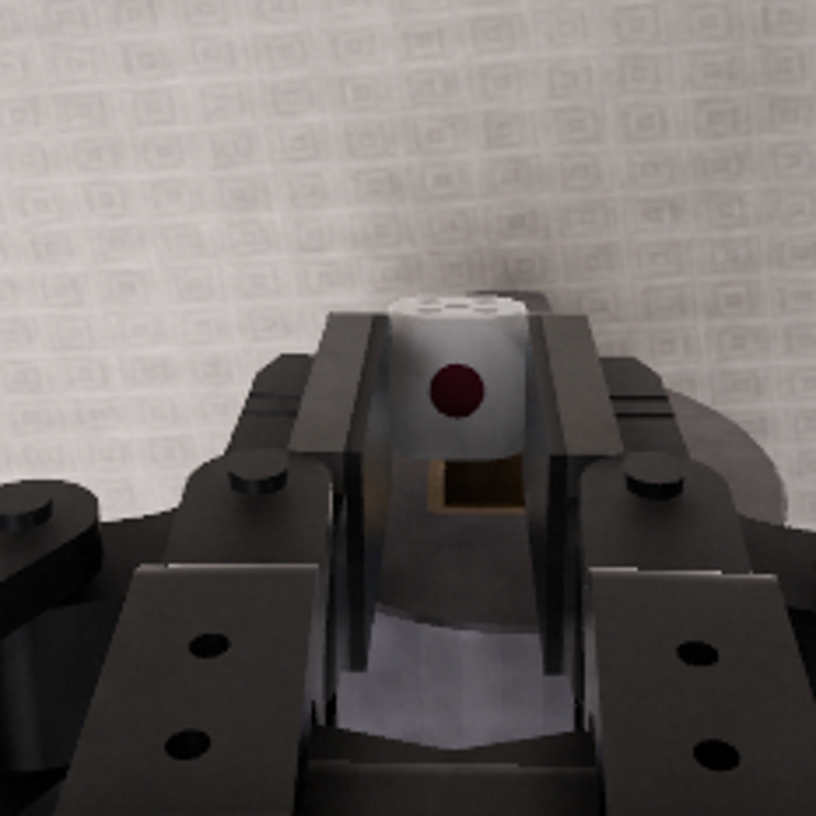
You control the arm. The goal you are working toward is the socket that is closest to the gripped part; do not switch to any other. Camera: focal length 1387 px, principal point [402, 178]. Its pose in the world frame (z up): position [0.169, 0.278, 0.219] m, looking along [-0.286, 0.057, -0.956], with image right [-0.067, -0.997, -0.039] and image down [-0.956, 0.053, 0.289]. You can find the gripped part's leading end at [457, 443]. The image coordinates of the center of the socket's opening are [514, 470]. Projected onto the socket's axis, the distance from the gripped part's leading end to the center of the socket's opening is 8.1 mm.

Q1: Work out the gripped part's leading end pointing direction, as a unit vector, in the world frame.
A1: [-0.98, 0.05, 0.21]
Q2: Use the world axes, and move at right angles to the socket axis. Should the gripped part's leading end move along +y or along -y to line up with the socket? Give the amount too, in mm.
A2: 7 mm -y
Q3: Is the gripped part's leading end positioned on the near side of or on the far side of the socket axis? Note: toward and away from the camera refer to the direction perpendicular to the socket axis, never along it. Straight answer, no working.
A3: near side
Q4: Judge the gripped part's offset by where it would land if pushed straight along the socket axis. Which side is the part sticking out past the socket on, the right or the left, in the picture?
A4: left
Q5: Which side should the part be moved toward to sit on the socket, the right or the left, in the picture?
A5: right
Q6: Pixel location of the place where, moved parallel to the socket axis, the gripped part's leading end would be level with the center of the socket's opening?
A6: [458, 504]
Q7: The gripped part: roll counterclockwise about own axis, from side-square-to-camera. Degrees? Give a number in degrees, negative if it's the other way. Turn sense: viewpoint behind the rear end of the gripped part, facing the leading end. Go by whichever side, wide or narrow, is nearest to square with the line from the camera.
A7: -1
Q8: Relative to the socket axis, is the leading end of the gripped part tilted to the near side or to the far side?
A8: near side
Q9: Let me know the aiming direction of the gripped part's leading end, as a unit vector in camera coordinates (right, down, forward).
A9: [0.01, 1.00, 0.08]
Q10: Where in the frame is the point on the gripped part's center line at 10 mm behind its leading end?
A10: [457, 360]
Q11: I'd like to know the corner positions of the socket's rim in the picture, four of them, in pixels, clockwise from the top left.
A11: [441, 436], [584, 437], [596, 508], [438, 508]
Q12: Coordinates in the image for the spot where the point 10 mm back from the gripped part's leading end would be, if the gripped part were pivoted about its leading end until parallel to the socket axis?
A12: [456, 365]
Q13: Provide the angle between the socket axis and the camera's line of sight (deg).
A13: 61
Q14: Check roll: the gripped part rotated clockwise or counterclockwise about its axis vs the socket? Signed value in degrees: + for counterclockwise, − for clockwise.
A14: 0
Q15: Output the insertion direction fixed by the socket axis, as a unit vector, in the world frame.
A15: [-1.00, 0.04, 0.00]
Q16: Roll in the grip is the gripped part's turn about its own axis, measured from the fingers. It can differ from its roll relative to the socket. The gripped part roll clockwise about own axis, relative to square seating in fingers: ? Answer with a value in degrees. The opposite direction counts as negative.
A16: 0
